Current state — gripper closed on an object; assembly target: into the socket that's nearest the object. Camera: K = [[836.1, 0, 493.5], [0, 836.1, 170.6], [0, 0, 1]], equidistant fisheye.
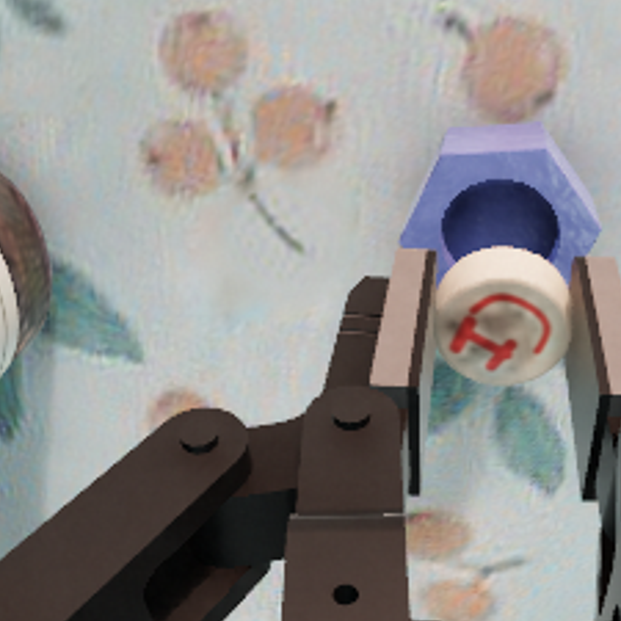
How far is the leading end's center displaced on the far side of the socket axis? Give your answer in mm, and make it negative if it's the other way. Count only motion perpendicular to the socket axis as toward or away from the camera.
0
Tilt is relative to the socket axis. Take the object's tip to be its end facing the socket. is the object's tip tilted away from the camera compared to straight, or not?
no
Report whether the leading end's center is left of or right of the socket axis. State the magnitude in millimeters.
Right, 1 mm
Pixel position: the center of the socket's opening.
[499, 236]
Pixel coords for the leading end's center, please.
[502, 301]
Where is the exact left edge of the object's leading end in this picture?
[436, 300]
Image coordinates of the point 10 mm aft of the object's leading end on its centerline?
[502, 335]
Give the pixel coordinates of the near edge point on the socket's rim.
[500, 178]
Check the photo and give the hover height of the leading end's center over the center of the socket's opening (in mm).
32 mm
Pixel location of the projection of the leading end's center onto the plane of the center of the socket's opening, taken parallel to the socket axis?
[502, 237]
